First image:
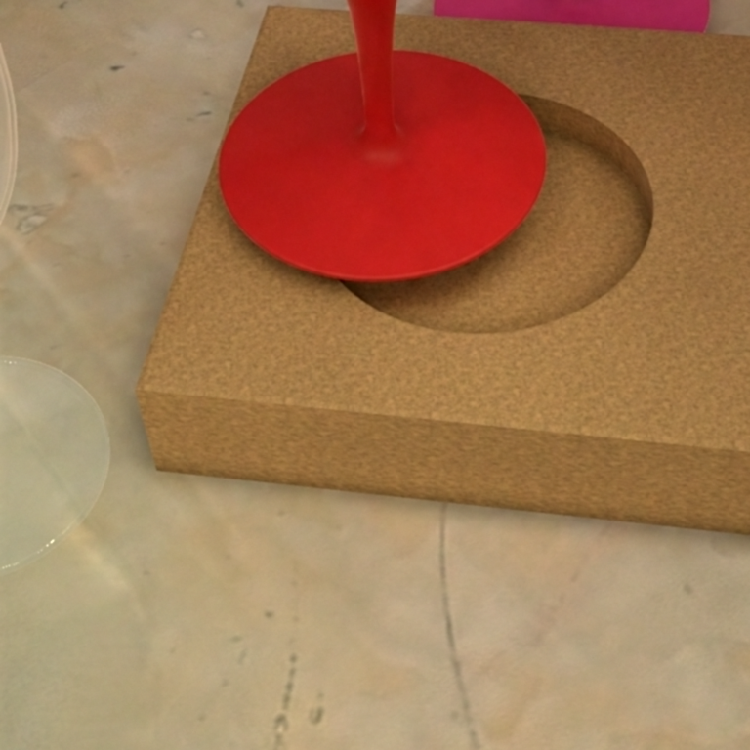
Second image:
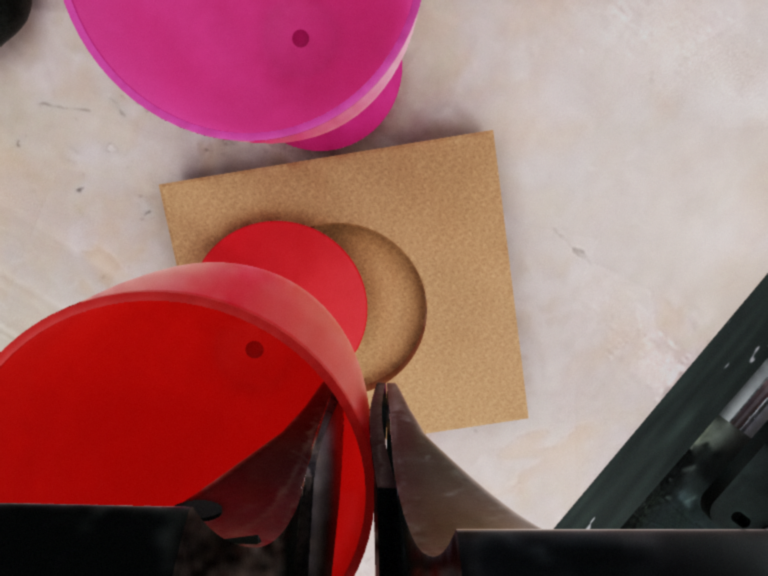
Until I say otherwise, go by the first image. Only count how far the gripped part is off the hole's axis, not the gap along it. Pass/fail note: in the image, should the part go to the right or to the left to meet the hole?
To the right
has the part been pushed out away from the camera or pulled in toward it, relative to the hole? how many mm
pushed out away from the camera, 11.9 mm
